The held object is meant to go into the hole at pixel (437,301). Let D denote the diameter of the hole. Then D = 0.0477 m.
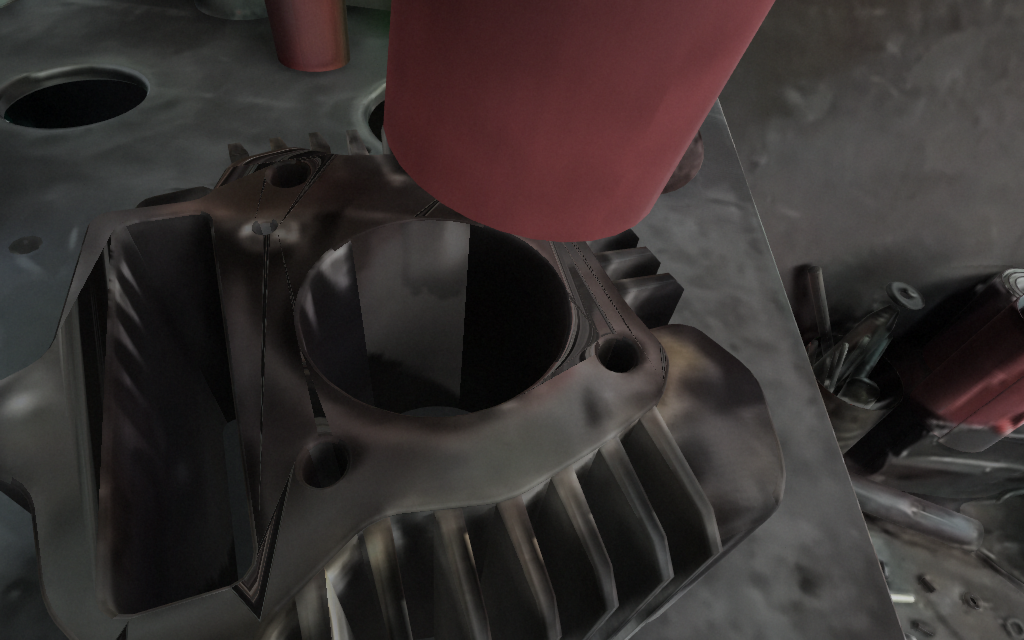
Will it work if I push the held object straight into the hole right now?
No. Swing the held object's rear end 8 deg to the left and 4 deg further from the camera, pivoting on its leading end. Move the held object 13.2 mm to the left and 13.1 mm nearer to the camera. Then guide it straight in.
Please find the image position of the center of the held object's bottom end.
(527, 139)
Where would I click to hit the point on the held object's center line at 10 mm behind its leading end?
(545, 83)
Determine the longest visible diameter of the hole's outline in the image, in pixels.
270
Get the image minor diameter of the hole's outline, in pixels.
196
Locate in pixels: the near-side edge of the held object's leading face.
(526, 237)
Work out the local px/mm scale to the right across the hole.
5.6
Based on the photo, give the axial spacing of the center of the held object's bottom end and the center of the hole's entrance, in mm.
26.0
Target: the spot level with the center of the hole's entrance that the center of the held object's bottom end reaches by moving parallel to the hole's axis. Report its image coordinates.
(511, 258)
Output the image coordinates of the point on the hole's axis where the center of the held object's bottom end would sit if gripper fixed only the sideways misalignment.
(438, 178)
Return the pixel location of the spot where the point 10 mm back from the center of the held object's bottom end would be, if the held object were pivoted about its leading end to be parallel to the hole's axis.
(536, 79)
